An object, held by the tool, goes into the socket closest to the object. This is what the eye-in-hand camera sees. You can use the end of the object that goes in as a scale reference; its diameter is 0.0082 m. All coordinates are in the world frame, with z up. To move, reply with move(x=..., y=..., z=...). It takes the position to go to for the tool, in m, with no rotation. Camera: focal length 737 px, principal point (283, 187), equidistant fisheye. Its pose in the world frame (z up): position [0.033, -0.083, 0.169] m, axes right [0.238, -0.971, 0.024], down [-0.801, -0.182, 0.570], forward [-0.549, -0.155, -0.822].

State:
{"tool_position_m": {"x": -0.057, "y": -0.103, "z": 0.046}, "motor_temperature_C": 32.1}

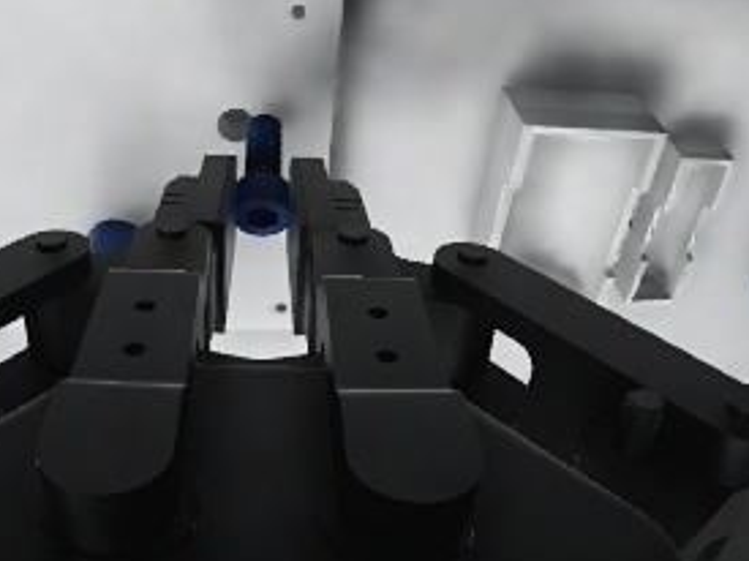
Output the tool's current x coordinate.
-0.057 m
